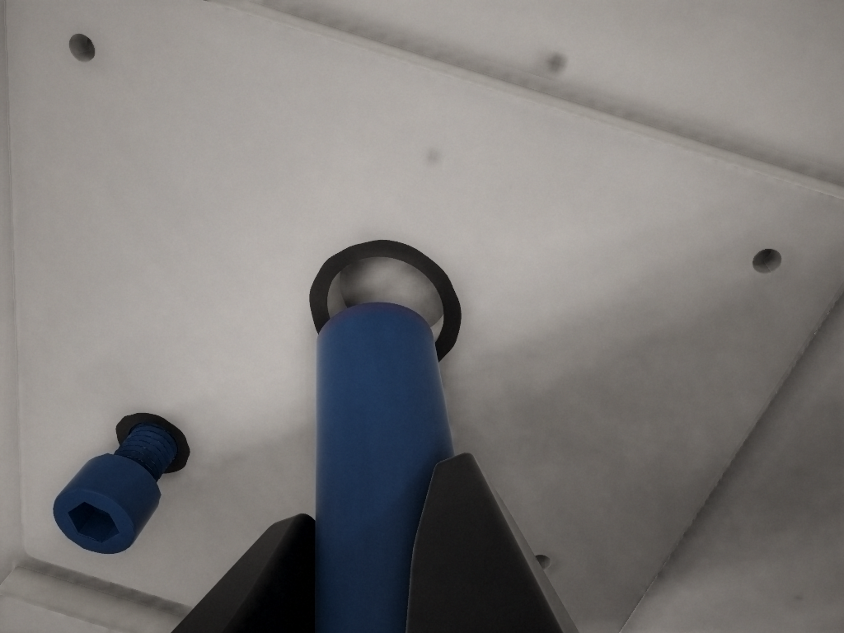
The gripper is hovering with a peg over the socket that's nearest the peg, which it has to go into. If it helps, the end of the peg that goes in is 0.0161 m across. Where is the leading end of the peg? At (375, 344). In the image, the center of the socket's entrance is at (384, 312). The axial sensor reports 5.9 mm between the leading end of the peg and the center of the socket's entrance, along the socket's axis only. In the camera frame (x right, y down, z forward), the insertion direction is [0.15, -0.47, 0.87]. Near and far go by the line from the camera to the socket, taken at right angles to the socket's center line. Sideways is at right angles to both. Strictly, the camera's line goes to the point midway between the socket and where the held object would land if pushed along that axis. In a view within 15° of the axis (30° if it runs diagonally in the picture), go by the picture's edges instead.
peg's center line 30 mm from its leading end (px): (394, 543)
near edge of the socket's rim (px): (404, 261)
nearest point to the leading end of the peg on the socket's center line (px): (375, 332)
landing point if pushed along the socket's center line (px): (383, 323)
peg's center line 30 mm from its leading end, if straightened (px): (313, 497)

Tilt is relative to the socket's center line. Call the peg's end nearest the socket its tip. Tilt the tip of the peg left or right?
Right

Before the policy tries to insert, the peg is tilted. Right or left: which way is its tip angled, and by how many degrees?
Left, 18.7 degrees

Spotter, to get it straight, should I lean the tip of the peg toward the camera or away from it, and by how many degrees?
Away from the camera, 7.6°

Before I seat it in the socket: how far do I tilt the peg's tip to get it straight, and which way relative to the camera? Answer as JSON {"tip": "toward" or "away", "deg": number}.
{"tip": "away", "deg": 7.6}

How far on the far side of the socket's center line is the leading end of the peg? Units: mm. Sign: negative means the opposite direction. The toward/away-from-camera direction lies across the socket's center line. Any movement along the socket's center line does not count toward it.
1.8

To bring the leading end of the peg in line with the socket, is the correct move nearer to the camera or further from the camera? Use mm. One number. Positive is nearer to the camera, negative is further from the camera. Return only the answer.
1.8
